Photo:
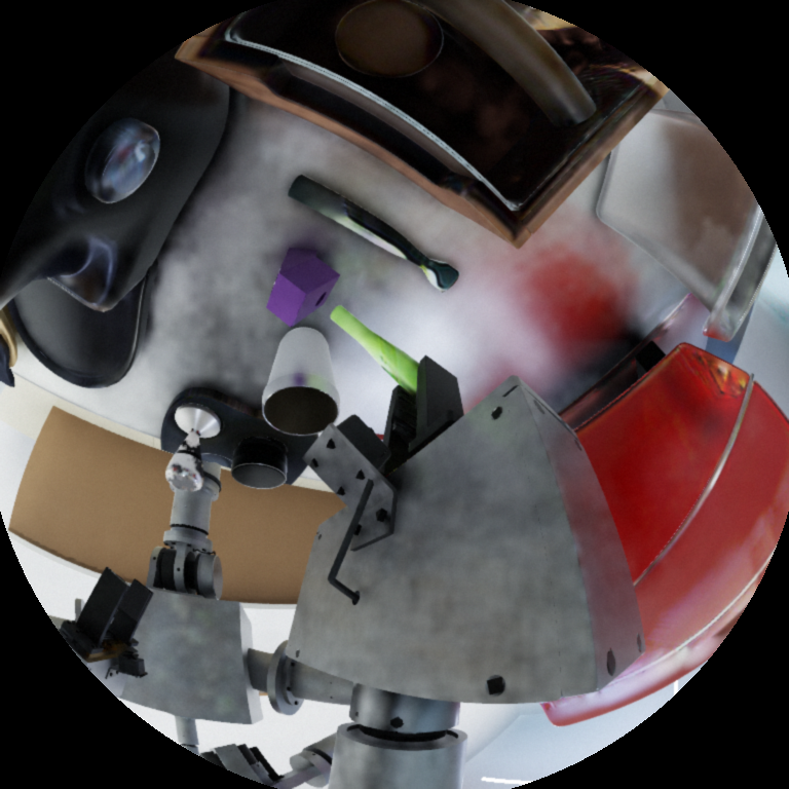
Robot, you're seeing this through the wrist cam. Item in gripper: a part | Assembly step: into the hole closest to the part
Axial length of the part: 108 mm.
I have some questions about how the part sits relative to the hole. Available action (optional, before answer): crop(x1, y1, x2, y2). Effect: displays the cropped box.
crop(300, 260, 410, 370)
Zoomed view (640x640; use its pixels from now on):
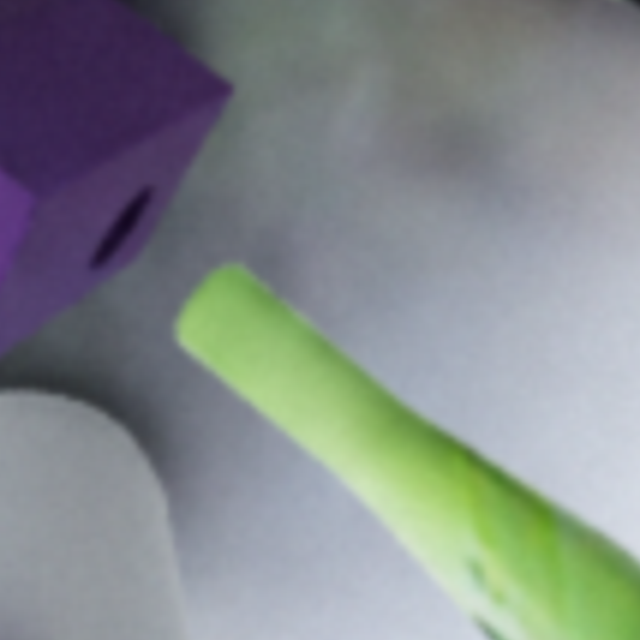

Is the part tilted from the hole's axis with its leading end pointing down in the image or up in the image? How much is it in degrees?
2° up

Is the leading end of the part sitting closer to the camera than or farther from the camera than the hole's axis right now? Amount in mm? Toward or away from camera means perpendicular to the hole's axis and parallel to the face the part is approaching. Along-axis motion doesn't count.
Unclear from this view: somewhere between 3.0 mm closer and 9.0 mm farther. A closer look or another angle would help.

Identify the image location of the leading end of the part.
(195, 292)

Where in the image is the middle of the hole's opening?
(121, 228)

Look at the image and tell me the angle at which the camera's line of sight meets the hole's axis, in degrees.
76

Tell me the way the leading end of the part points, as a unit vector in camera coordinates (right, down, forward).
[-0.76, -0.64, -0.16]

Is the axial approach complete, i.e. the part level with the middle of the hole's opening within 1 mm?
no

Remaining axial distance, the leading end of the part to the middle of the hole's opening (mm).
11.0 mm

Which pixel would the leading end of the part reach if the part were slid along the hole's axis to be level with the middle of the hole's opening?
(123, 236)

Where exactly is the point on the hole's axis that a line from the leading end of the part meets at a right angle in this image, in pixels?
(194, 285)

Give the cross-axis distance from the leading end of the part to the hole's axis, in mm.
3.1
